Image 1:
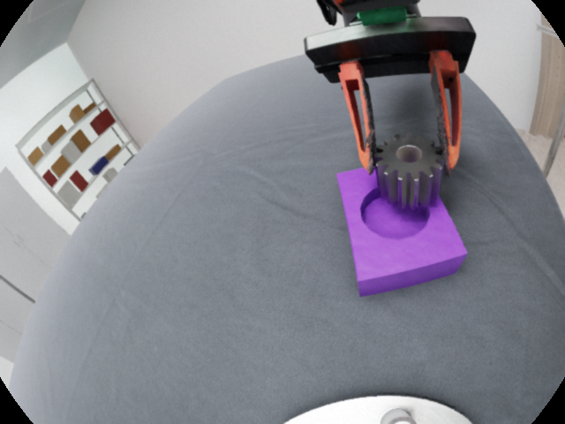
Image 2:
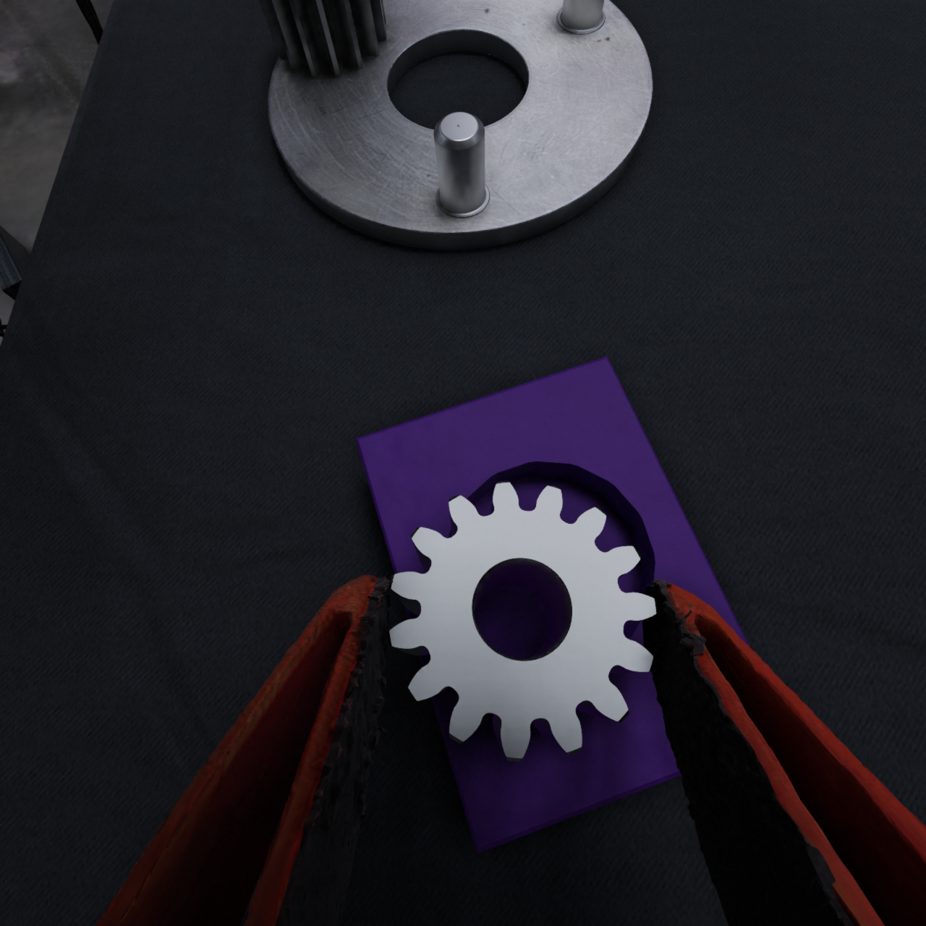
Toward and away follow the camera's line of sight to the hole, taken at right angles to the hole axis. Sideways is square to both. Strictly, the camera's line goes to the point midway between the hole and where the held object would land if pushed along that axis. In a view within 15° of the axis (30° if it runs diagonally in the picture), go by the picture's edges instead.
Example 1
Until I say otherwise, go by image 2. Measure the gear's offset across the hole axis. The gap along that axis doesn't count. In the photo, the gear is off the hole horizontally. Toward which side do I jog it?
The right side

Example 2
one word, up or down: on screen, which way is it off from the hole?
down

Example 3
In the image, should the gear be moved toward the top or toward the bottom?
Top

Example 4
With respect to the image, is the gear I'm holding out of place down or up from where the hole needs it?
down

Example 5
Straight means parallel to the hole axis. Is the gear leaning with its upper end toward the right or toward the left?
Its upper end is leaning toward the right.

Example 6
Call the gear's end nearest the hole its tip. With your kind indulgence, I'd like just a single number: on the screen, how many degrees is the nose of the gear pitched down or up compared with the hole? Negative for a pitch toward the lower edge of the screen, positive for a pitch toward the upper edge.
-3°

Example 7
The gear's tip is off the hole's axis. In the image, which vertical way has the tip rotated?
Down
